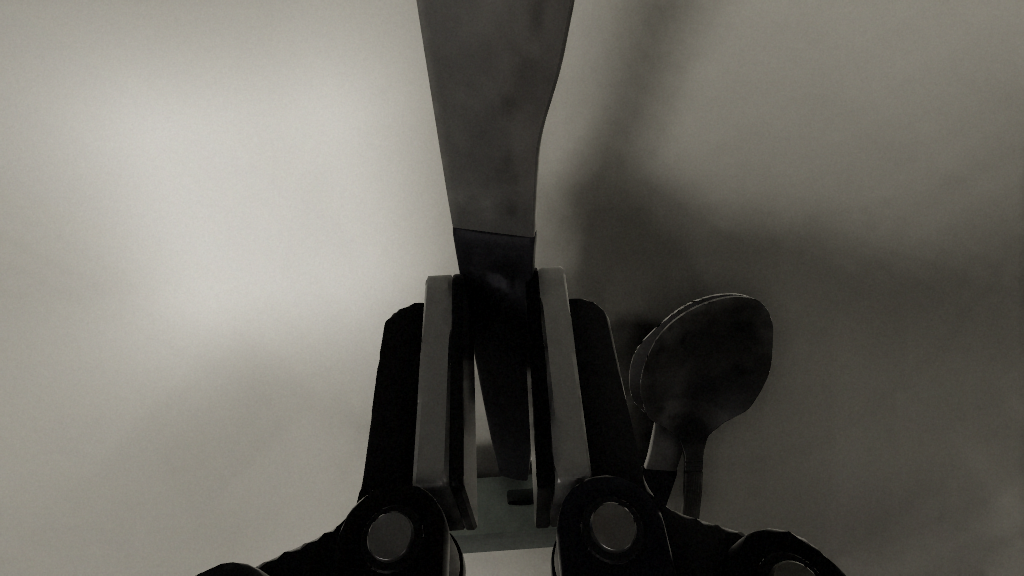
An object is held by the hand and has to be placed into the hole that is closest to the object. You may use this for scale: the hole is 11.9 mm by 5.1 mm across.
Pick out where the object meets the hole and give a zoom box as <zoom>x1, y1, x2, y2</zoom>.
<zoom>460, 430, 560, 530</zoom>
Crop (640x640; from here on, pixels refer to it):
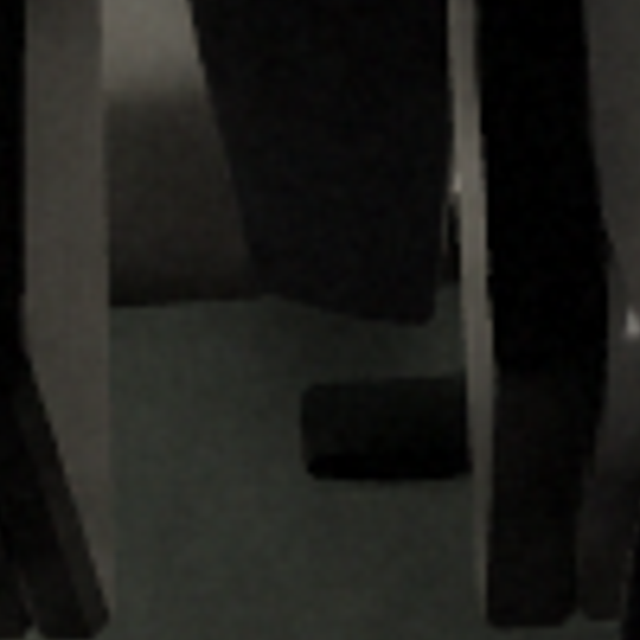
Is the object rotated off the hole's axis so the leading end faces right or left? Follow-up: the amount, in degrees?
0°
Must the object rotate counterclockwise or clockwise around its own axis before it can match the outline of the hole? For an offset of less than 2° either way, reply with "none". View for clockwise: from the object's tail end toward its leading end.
Counterclockwise
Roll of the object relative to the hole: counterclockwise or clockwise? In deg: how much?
Clockwise, 16°
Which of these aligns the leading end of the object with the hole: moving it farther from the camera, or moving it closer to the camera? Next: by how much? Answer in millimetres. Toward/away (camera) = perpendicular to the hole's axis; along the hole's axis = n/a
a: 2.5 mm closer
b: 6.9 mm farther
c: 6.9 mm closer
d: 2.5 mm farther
c
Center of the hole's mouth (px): (415, 428)
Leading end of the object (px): (347, 289)
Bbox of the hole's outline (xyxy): [298, 371, 533, 482]
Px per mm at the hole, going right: 19.4
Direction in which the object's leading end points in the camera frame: [0.03, 0.64, 0.76]
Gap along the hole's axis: 0.9 mm
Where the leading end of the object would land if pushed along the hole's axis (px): (348, 294)
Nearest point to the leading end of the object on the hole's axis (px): (415, 423)
